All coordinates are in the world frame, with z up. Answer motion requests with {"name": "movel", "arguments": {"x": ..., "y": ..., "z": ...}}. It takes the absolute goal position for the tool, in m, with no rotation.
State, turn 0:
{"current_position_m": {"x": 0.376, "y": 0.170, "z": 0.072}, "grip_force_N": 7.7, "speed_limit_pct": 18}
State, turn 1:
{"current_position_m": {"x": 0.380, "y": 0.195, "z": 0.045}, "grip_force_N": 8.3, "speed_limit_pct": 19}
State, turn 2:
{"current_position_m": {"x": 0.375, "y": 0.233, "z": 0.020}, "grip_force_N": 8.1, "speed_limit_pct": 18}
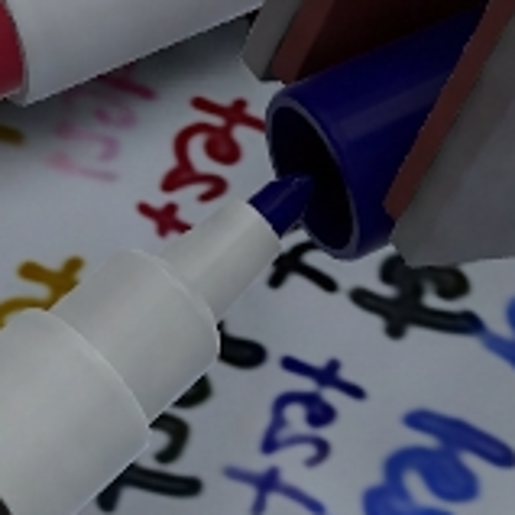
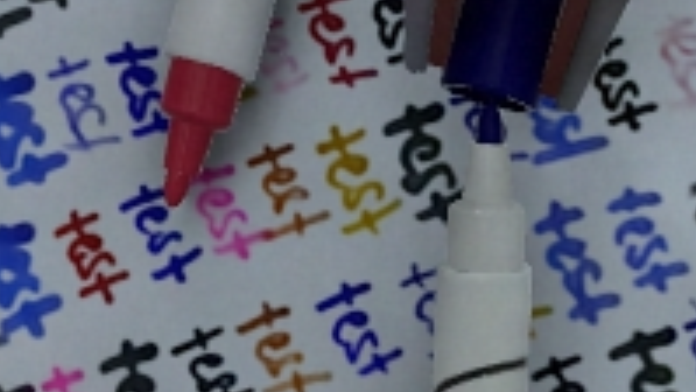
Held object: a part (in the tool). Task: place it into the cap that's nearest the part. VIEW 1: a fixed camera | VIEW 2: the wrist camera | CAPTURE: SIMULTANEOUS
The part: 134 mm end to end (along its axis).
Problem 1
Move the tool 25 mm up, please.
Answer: {"name": "movel", "arguments": {"x": 0.375, "y": 0.233, "z": 0.045}}

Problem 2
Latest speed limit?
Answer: 18%

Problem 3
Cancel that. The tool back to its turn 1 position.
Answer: {"name": "movel", "arguments": {"x": 0.380, "y": 0.195, "z": 0.045}}
